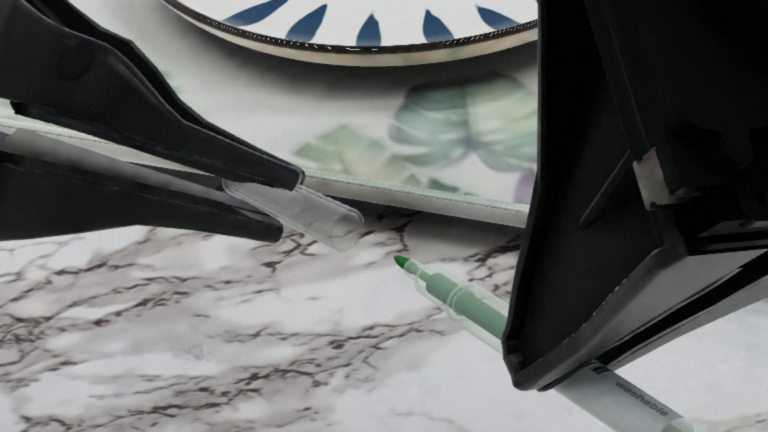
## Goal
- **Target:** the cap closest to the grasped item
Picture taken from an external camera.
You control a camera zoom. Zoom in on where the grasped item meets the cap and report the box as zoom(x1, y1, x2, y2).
zoom(290, 120, 490, 320)
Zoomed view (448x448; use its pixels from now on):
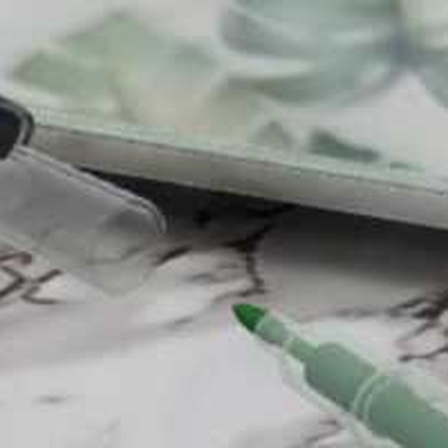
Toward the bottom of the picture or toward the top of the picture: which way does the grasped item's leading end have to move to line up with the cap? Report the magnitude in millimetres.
Up, 0.5 mm
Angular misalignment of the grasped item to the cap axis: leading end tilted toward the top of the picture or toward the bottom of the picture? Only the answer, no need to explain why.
Up
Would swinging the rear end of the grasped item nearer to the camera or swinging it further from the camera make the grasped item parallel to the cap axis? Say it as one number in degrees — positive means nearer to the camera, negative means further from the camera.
-7
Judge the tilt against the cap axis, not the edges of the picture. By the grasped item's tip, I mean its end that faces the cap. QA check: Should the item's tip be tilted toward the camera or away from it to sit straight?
The tip should be tilted 7° toward the camera.
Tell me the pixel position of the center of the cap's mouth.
[128, 248]
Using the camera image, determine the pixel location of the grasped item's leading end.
[234, 306]
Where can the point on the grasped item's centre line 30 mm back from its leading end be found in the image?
[408, 420]
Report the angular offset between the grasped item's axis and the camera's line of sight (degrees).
42°
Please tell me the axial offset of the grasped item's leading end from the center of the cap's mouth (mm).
16.7 mm
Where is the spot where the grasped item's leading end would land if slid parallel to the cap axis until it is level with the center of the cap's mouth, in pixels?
[124, 251]
